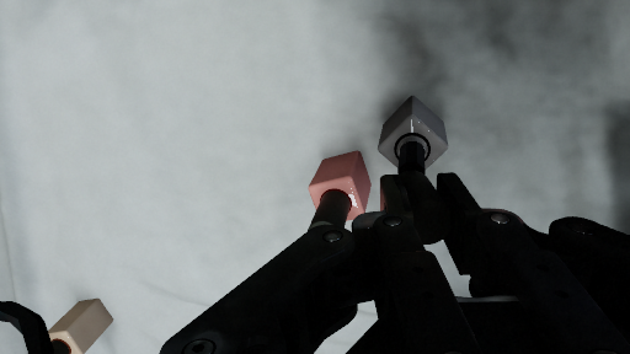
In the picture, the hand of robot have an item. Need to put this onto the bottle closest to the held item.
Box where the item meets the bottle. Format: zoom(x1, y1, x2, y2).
zoom(360, 130, 500, 270)
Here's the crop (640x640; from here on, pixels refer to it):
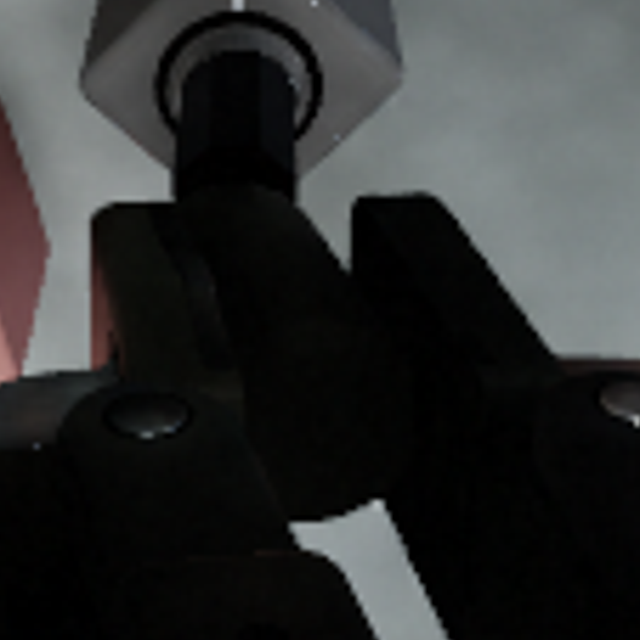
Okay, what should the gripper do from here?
Swing the item's tail end 10° to the left and 6° away from the viewer, pivoting on its leading end. Then guide it straight on.
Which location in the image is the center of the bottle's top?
(234, 202)
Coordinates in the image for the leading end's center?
(230, 270)
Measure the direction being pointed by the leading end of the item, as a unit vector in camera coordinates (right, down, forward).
[0.04, -0.30, 0.95]
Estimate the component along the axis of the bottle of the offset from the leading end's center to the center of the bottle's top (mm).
15.6
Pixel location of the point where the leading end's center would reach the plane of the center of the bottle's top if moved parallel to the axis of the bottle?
(232, 202)
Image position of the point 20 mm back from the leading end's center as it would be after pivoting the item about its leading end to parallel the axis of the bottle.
(227, 374)
